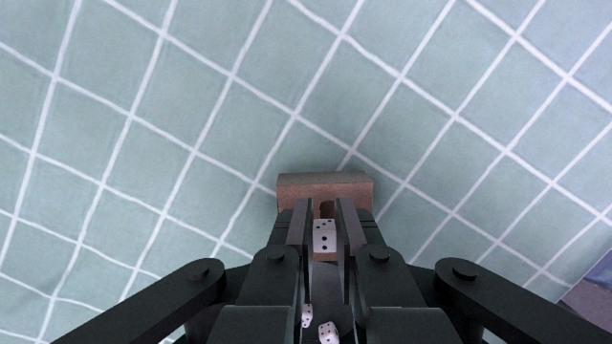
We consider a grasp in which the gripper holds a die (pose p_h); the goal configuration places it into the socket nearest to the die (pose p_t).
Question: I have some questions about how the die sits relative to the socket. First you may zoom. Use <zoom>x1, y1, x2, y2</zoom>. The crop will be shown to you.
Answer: <zoom>280, 170, 380, 270</zoom>
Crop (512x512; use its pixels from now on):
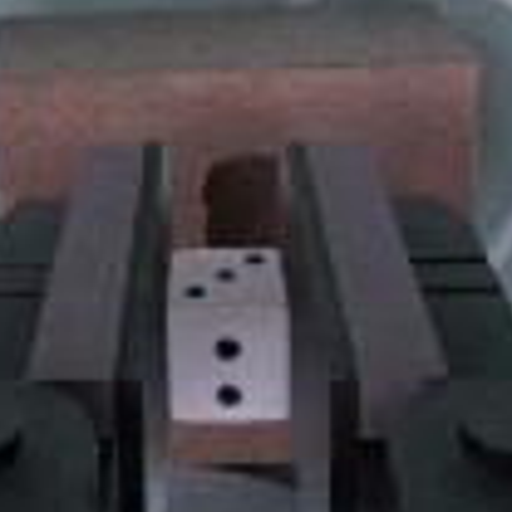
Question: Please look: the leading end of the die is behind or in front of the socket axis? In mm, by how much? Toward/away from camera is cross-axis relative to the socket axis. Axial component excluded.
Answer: In front, 5 mm
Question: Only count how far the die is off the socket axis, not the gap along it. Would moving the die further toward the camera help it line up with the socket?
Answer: No
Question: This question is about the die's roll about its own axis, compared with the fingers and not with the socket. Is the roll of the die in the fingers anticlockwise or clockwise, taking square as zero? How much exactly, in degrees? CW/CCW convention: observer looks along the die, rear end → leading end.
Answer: Anticlockwise, 1°
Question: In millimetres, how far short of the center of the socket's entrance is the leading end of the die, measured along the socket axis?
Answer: 19 mm
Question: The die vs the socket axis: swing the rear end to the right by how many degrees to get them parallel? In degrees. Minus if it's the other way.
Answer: 5
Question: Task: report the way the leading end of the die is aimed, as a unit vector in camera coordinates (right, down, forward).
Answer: [0.05, -0.32, 0.94]
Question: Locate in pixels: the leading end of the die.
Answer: (226, 297)
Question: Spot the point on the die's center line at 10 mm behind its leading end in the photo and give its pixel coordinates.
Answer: (228, 362)
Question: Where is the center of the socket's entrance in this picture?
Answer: (287, 229)
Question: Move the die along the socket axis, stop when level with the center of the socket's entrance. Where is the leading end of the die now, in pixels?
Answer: (208, 203)
